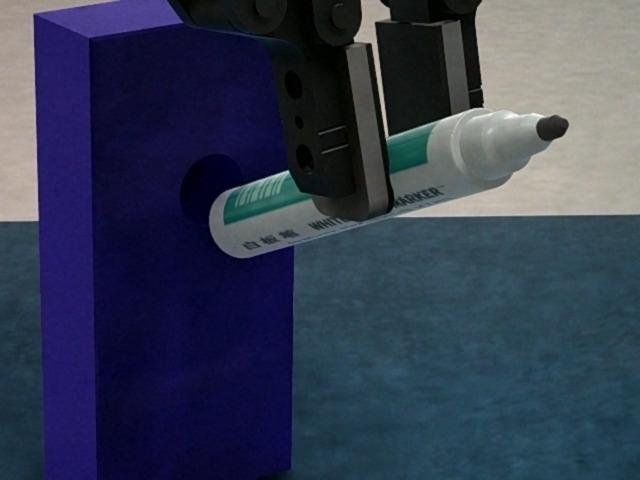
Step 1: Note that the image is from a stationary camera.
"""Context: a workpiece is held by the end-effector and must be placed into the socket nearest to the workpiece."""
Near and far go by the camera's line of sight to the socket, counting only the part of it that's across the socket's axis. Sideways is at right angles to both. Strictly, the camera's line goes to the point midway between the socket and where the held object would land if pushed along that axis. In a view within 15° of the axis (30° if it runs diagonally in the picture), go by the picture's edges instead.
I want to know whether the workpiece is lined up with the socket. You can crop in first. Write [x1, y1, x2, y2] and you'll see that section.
[130, 90, 370, 330]
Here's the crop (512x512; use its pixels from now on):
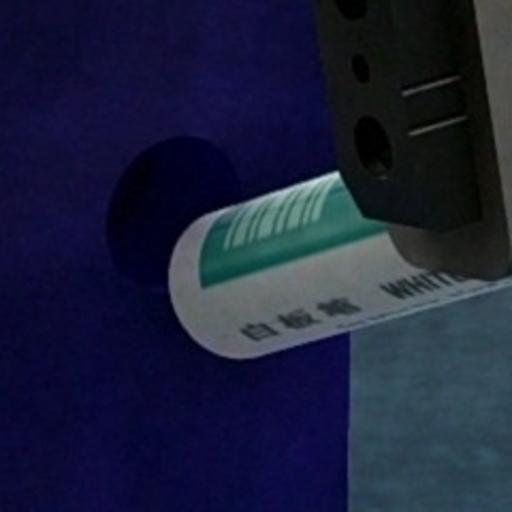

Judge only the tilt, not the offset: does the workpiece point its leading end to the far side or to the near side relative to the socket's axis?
far side

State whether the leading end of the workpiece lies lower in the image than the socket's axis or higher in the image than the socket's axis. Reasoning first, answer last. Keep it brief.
Leading end at [233, 284], socket at [174, 214]
Gap along the axis ≈ 12.1 mm
Pushed straight in, it lands at [174, 255]
Its miss has a component of 36.4 px toward the bottom of the picture
Scale that way ≈ 8.76 px/mm
Offset = 36.4 / 8.76 = 4.2 mm
Answer: lower

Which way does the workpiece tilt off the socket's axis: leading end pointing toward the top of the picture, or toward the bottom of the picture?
down

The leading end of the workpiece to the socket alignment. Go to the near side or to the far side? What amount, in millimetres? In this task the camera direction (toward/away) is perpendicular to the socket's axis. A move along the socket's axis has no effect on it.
near side, 2.7 mm

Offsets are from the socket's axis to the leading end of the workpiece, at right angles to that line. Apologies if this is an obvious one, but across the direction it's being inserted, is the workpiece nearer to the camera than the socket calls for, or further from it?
further

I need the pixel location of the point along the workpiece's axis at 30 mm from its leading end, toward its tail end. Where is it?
[367, 243]

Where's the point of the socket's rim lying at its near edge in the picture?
[116, 185]

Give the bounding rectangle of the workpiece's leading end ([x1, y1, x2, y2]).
[166, 210, 299, 359]

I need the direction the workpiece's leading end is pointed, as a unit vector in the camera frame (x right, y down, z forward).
[-0.51, 0.14, 0.85]

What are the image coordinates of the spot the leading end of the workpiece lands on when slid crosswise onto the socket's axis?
[233, 243]
